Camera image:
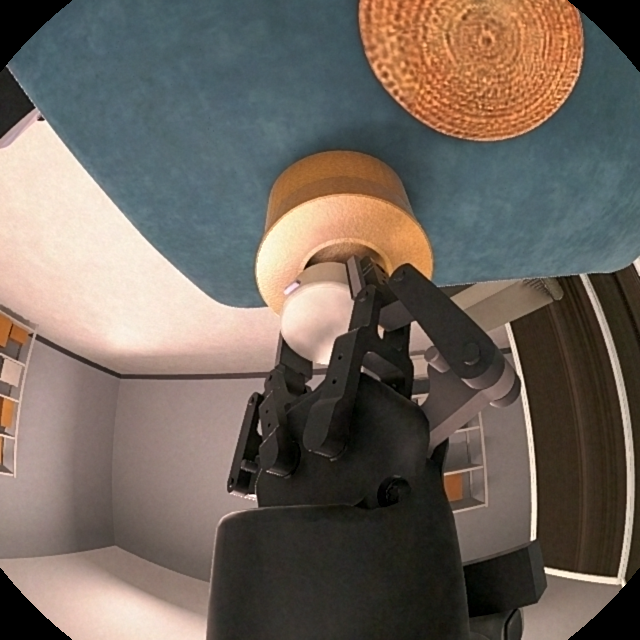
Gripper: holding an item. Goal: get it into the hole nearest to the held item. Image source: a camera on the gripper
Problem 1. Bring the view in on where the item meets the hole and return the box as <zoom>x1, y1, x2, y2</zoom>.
<zoom>230, 190, 460, 420</zoom>
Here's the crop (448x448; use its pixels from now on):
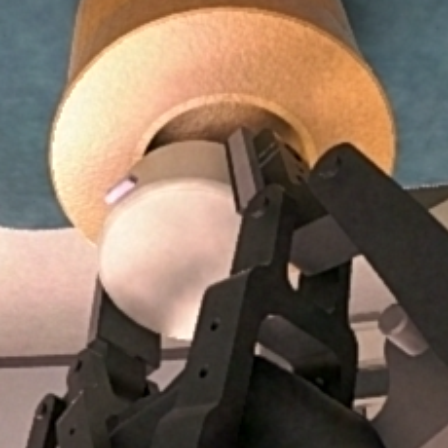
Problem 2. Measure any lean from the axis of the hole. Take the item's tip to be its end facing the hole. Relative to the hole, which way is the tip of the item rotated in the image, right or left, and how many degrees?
Right, 5 degrees
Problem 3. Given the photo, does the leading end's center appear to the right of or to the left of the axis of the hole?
left
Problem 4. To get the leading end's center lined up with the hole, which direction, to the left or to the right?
right
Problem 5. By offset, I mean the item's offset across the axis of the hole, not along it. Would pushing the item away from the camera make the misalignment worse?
Yes
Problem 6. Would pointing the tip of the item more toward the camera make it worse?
No
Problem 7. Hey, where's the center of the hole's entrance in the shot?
(225, 175)
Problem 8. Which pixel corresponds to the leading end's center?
(199, 220)
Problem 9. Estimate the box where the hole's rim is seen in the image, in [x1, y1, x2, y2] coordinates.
[140, 102, 309, 235]
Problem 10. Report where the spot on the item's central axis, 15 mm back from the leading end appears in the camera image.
(195, 246)
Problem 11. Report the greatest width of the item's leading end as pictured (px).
172
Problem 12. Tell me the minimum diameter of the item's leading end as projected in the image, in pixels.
147
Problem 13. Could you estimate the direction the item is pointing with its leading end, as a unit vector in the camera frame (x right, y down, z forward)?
[0.12, -0.56, 0.82]
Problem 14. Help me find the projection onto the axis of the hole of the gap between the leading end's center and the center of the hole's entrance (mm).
14.3
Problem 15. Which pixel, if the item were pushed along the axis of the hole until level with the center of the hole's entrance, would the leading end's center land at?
(197, 191)
